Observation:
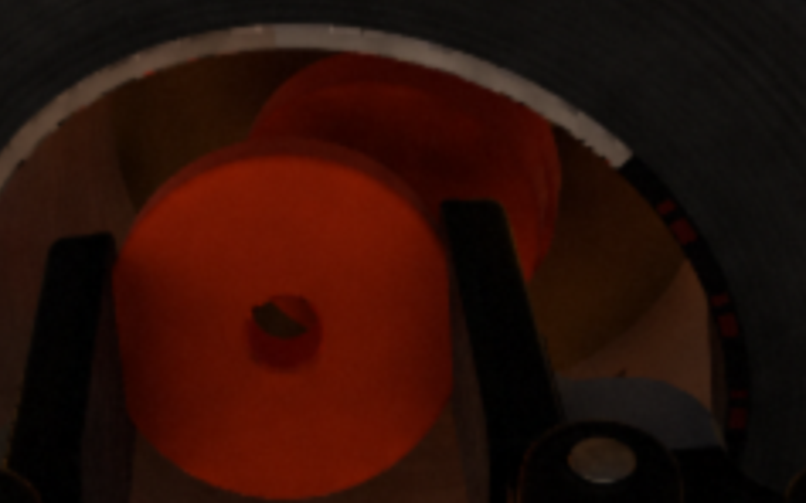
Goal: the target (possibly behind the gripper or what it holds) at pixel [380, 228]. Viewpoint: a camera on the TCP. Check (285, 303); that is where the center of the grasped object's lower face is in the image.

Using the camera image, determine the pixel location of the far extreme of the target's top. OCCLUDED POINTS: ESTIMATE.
(339, 347)

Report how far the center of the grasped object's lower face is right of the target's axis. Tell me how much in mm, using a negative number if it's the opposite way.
-7.2

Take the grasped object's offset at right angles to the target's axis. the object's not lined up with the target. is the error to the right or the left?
to the left

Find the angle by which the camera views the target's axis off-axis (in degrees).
33 degrees

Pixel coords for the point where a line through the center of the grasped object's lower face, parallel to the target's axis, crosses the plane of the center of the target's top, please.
(315, 221)

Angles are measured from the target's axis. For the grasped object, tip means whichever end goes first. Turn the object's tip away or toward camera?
toward

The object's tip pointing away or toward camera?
away

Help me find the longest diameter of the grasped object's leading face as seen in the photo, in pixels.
344 px

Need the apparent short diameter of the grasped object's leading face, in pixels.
325 px

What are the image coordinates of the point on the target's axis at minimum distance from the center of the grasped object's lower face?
(356, 311)

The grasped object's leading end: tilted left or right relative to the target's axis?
left

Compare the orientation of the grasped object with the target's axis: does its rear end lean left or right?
right

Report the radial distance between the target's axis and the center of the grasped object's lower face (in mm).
7.5 mm
